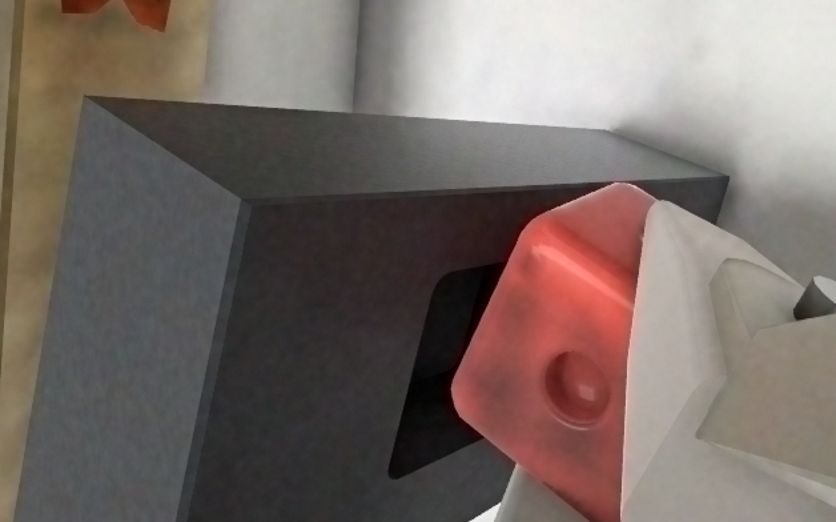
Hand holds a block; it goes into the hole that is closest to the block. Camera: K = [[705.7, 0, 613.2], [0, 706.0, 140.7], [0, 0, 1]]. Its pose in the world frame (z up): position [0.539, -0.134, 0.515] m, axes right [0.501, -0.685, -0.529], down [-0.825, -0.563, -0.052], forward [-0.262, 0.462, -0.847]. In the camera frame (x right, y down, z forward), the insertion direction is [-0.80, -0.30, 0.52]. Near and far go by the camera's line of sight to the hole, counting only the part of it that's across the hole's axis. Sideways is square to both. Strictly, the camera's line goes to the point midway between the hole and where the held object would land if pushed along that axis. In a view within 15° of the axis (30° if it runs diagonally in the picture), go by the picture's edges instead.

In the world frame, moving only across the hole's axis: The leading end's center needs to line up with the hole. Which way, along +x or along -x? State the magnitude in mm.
16 mm -x

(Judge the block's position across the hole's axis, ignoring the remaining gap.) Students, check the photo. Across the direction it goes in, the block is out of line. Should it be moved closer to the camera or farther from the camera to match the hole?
Farther

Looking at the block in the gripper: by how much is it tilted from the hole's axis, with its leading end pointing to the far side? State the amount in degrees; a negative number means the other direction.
-16

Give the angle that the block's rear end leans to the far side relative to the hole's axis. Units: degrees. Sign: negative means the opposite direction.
16

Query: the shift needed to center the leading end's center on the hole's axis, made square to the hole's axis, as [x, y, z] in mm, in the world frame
[-16.2, -4.8, -2.6]

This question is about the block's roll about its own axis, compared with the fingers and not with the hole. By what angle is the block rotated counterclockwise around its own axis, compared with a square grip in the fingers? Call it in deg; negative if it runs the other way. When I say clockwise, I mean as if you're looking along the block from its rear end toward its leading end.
7

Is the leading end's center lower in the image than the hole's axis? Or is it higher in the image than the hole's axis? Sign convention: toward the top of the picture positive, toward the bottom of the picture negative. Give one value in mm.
14

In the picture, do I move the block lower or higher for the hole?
Move it lower in the picture.

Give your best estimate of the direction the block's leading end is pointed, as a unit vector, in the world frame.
[-0.08, 0.97, 0.21]

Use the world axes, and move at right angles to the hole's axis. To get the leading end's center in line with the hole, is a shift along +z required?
no

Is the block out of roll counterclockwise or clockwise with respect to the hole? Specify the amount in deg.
3° counterclockwise

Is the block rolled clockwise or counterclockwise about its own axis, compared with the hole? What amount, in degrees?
3° counterclockwise

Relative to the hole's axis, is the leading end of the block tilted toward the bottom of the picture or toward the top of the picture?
up

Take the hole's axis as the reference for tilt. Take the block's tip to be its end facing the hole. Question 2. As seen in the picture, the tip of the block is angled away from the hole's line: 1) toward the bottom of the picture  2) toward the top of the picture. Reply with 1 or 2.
2

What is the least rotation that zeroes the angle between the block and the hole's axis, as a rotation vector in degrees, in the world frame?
[-12, -4, 12]

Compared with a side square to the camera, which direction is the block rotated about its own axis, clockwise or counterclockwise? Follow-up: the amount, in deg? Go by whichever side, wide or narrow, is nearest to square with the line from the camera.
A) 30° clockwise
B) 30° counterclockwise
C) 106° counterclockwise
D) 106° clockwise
B
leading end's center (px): (536,278)
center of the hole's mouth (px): (490,355)
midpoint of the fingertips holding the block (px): (639,334)
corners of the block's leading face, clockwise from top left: (523,213), (620,174), (545,324), (435,403)
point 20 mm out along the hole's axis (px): (583,416)
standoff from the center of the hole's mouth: 6 mm
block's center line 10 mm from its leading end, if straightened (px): (586,305)
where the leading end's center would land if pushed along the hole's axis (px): (506,262)
